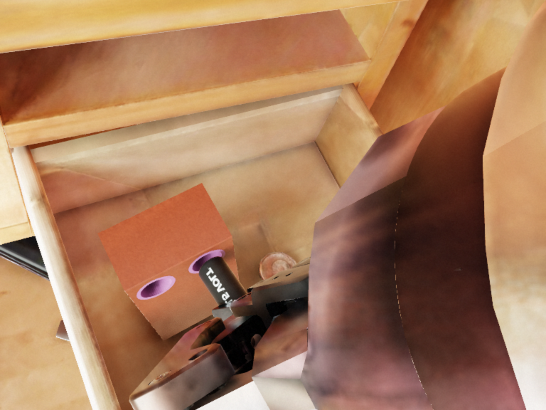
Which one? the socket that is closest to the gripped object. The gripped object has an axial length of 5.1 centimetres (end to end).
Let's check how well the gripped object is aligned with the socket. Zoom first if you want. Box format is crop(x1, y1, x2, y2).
crop(140, 230, 240, 330)
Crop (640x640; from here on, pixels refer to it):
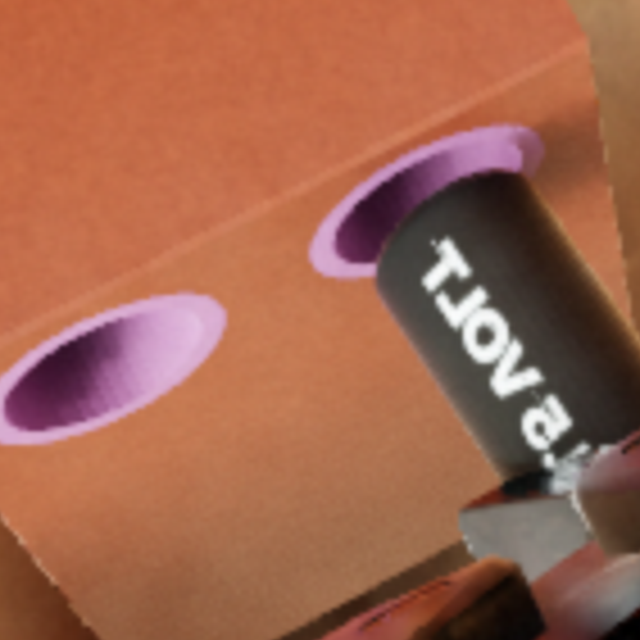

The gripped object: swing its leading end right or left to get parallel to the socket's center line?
right

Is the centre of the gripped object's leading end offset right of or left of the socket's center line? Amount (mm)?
0 mm

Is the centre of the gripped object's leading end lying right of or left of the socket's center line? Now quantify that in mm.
0 mm

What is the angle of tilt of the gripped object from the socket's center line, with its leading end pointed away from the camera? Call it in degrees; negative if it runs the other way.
2

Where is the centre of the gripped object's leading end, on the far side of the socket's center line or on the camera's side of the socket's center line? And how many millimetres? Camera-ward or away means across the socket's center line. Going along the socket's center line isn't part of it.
0 mm

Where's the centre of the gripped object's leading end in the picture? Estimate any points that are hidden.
(445, 224)

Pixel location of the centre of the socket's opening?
(428, 203)

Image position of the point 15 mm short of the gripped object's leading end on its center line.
(572, 402)

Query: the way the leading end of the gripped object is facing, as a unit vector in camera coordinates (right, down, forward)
[-0.58, -0.72, 0.37]

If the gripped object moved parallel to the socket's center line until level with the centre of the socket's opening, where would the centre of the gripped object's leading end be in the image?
(432, 201)

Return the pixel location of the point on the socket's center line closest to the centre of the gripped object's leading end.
(440, 226)
